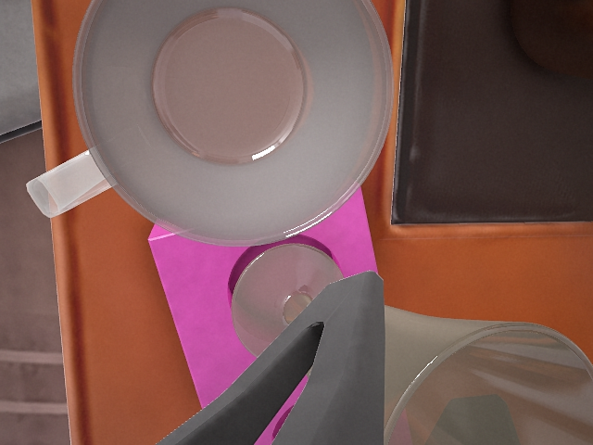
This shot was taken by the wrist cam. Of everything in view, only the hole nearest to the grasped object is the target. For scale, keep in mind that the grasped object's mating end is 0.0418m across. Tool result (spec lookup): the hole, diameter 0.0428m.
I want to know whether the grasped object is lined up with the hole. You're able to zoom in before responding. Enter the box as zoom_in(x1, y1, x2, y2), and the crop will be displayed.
zoom_in(160, 75, 530, 445)
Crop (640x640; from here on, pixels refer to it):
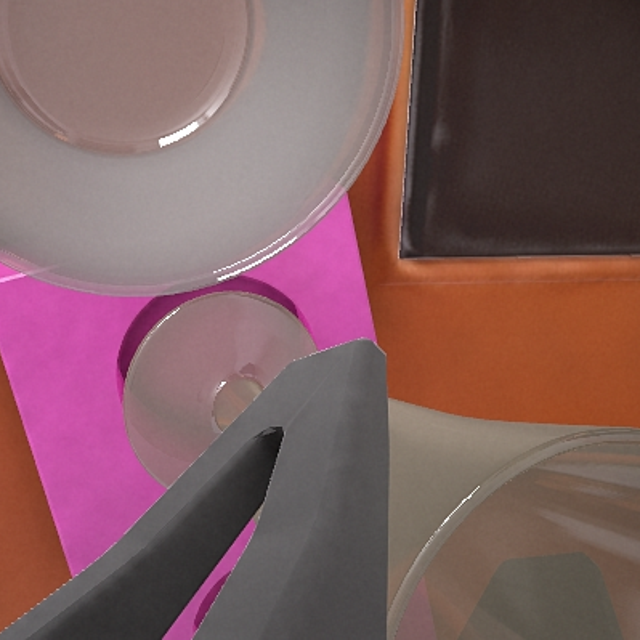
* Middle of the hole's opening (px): (218, 371)
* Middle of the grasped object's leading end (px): (224, 395)
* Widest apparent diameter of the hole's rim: 204 px
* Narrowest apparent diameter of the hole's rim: 189 px
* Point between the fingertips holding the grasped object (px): (449, 462)
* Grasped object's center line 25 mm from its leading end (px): (275, 428)
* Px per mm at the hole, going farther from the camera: 4.4
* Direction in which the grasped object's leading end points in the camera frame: [-0.36, -0.09, 0.93]
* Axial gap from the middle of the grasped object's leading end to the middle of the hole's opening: 13.2 mm
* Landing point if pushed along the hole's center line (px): (217, 371)
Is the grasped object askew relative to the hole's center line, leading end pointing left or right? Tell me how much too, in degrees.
15 degrees left
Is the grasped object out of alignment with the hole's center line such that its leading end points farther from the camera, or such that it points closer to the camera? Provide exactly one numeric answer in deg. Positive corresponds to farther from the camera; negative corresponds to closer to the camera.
4
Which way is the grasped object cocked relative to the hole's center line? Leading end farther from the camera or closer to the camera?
Farther
